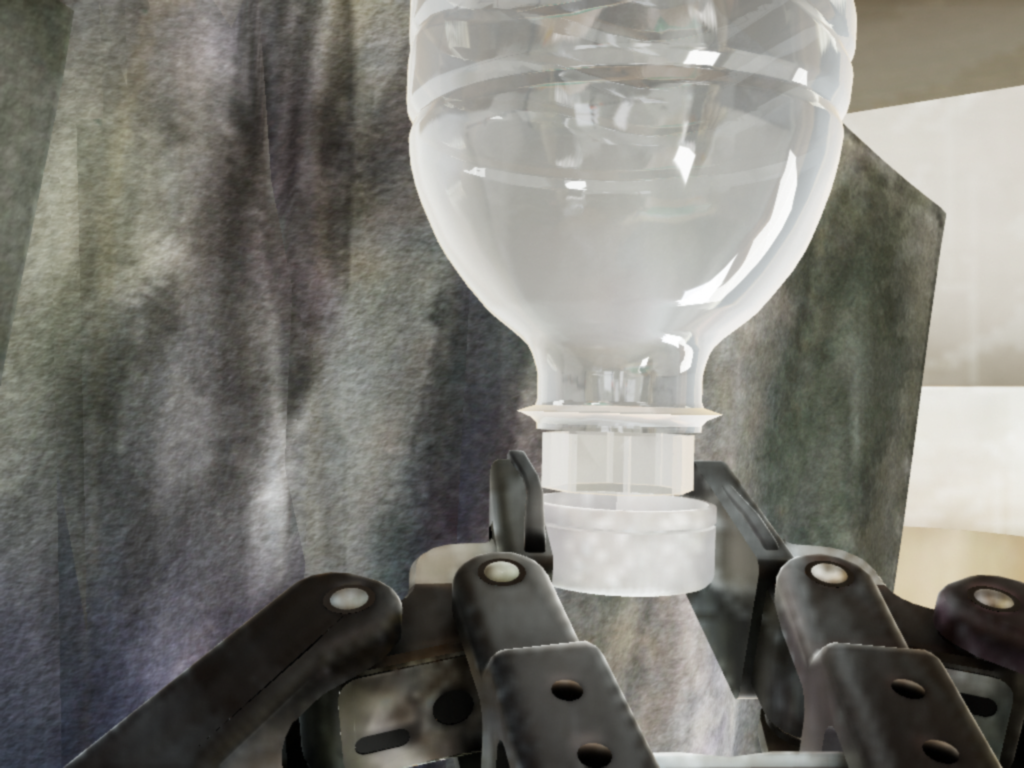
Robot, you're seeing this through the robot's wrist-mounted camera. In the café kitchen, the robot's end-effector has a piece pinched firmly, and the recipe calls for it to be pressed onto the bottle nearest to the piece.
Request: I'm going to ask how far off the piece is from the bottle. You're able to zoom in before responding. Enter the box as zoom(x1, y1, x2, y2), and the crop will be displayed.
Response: zoom(480, 410, 770, 700)
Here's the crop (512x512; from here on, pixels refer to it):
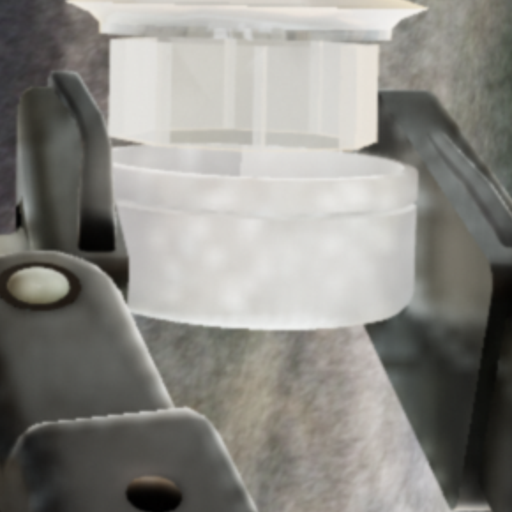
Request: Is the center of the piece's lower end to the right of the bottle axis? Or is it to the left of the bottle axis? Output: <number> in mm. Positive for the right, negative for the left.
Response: 0.7
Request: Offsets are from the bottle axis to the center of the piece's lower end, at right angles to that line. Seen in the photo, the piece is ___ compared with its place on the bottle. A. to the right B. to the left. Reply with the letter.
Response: A
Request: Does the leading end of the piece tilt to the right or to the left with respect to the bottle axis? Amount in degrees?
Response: 0°
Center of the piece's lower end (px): [250, 160]
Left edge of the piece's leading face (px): [87, 153]
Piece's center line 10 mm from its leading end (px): [247, 274]
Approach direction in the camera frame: [0.02, -1.00, 0.02]
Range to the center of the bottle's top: 15.7 cm
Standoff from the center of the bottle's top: 1.8 mm
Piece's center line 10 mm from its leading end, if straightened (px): [248, 275]
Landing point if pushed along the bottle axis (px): [251, 139]
